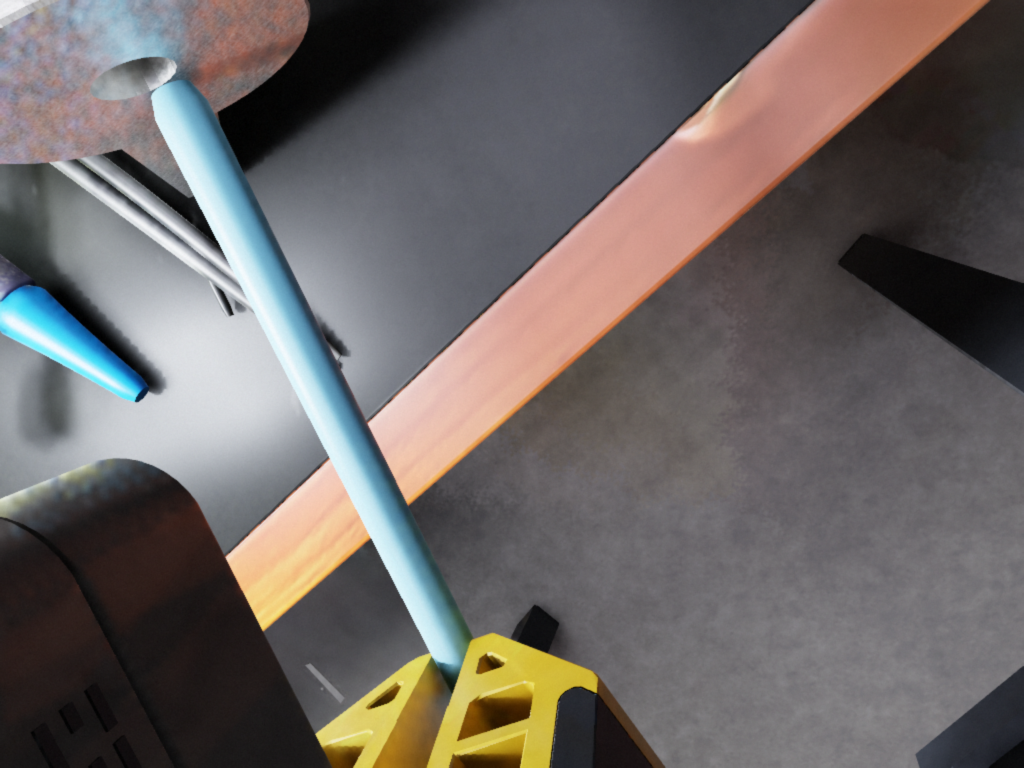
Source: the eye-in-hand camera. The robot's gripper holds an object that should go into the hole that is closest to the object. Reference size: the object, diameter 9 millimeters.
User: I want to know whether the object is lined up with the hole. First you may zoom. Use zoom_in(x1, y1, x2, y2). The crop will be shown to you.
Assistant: zoom_in(40, 0, 330, 290)
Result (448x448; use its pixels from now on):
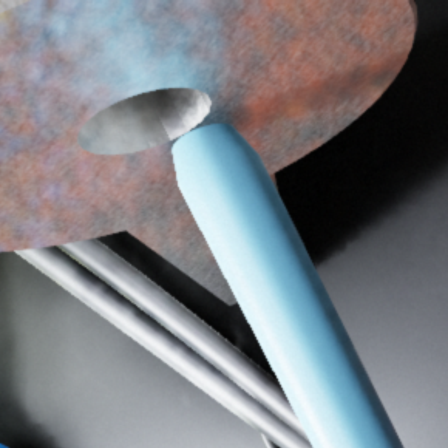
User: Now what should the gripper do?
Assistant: Move the object 4.5 mm left and 7.0 mm to the near side. Then slide it straight in.
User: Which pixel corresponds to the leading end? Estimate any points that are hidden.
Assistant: [203, 139]
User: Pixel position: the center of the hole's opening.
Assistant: [145, 122]
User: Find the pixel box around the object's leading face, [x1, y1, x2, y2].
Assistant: [168, 121, 238, 157]
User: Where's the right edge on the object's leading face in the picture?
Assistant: [238, 126]
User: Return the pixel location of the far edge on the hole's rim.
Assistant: [158, 145]
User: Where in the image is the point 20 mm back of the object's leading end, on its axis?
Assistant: [291, 312]
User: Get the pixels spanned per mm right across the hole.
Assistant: 10.3
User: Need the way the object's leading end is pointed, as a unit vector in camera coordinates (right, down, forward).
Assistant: [-0.43, -0.90, -0.10]
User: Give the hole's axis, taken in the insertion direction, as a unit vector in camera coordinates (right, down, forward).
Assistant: [-0.42, -0.90, -0.10]
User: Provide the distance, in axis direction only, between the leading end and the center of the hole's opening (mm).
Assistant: 0.9
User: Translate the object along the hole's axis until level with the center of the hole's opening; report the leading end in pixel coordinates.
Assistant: [199, 131]
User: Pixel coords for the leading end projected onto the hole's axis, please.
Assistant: [149, 130]
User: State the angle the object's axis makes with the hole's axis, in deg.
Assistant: 1
